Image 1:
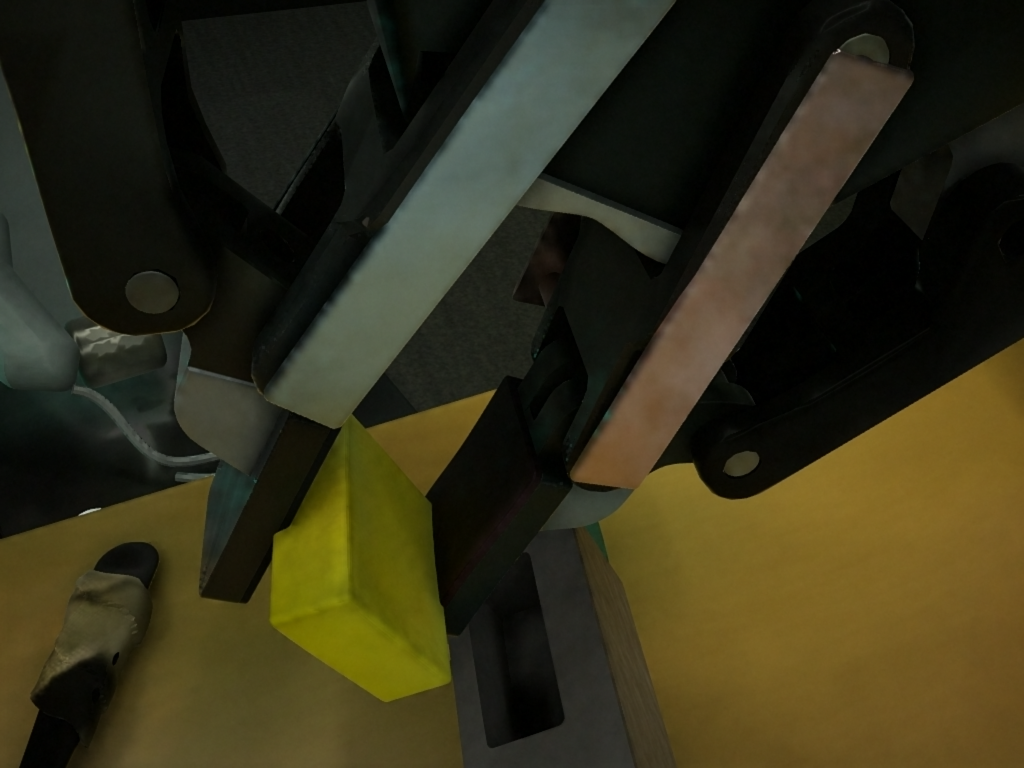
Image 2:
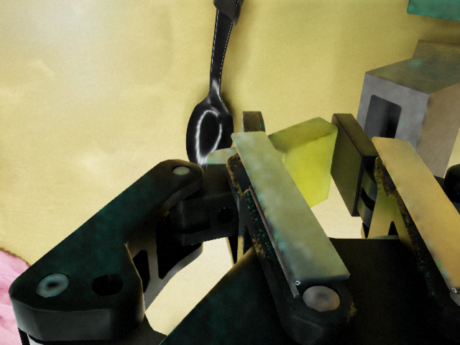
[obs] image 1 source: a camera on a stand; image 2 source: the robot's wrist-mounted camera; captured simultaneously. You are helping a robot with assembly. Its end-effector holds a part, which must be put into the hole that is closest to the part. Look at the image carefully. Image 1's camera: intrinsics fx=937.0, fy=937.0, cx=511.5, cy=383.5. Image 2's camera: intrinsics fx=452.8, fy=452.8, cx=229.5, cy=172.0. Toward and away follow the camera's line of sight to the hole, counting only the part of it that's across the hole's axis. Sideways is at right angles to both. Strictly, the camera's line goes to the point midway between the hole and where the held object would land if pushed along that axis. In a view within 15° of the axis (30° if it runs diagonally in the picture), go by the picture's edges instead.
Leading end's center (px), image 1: (412, 601)
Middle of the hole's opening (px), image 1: (509, 643)
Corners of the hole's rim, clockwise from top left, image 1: (461, 576), (528, 548), (566, 722), (486, 752)
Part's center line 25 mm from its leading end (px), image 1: (326, 520)
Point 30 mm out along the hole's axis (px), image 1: (428, 555)
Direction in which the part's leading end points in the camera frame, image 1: [0.40, 0.60, 0.69]
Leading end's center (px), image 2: (324, 158)
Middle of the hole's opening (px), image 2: (377, 140)
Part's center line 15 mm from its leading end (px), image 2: (296, 171)
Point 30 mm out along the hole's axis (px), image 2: (327, 162)
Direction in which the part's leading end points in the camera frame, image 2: [0.78, -0.34, 0.52]
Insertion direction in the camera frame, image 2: [0.78, -0.31, 0.54]
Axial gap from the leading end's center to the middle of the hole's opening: 24.5 mm
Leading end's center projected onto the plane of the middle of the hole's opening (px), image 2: (363, 140)
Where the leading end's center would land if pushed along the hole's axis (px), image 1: (480, 669)
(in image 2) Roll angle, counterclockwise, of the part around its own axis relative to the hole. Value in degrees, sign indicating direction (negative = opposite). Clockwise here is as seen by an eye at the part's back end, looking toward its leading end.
-2
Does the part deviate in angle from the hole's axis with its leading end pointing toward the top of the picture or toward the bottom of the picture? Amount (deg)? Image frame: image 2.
Up, 2°
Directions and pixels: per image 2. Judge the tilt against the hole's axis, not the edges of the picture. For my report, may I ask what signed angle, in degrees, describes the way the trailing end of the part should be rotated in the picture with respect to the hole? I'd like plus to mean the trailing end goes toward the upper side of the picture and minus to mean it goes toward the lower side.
+2°
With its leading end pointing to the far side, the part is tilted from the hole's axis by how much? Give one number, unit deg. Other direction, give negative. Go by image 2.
-1
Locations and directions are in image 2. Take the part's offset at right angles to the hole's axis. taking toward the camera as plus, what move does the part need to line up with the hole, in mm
+6.2 mm
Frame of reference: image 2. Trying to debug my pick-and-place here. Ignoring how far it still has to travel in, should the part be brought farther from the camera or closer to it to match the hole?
Closer
